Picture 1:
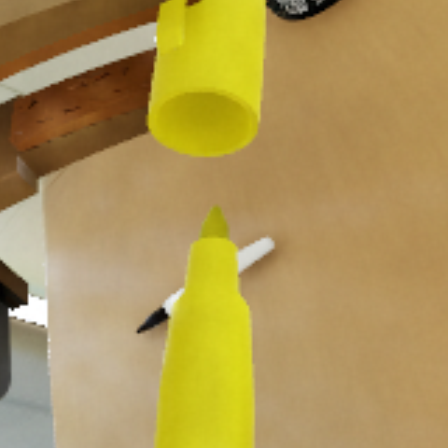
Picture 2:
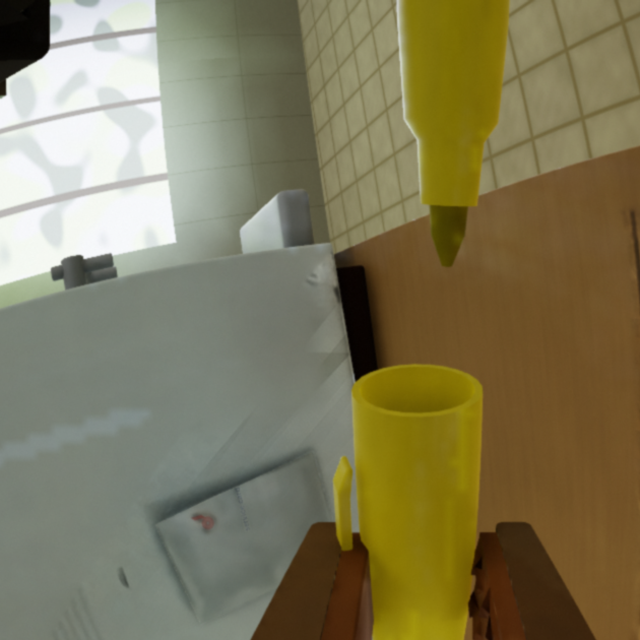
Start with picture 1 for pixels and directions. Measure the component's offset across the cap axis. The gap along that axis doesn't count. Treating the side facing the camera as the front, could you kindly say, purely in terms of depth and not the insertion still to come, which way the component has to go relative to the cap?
Toward the front

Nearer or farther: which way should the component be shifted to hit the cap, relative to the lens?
Nearer

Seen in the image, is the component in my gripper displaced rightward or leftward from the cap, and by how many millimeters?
Rightward, 2 mm

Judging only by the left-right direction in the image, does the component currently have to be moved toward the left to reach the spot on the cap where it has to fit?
Yes
